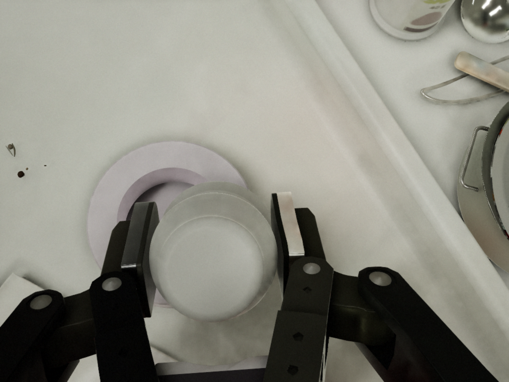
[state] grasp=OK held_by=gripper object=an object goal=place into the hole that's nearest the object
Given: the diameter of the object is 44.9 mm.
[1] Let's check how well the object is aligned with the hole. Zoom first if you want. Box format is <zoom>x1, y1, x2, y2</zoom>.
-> <zoom>80, 60, 380, 360</zoom>
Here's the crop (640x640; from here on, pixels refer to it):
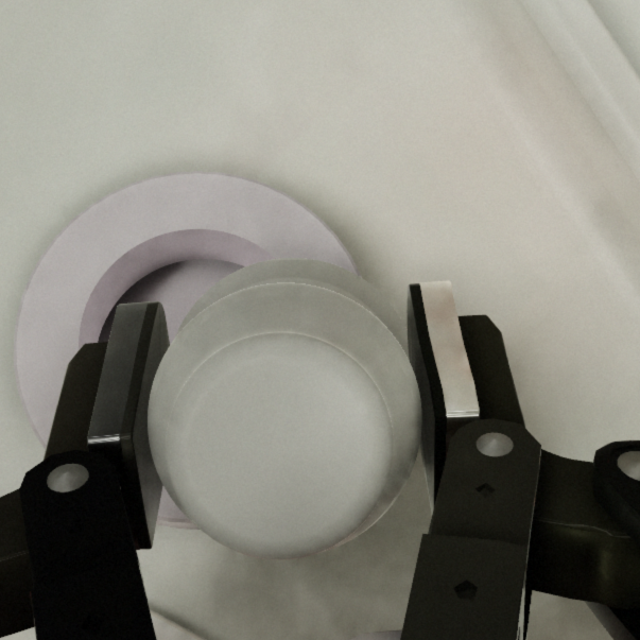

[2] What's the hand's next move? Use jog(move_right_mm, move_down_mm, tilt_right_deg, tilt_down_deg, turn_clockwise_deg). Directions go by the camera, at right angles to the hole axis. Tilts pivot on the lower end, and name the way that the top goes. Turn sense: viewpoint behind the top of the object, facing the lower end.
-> jog(-19.0, -12.1, 2, -16, 0)

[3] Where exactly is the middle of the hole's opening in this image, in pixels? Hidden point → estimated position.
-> [196, 339]

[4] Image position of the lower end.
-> [293, 382]

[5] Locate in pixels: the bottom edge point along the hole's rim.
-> [191, 456]

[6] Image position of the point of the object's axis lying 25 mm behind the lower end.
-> [289, 401]

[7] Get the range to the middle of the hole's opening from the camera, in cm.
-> 23.6 cm

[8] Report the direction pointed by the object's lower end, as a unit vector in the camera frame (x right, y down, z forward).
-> [-0.04, -0.03, 1.00]

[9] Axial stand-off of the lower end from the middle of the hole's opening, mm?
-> Unclear when looking along the axis: roughly 7 to 31 mm. A side view would help.

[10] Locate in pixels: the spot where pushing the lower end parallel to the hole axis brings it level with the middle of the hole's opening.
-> [291, 401]

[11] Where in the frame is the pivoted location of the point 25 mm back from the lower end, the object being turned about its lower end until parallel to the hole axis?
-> [295, 356]
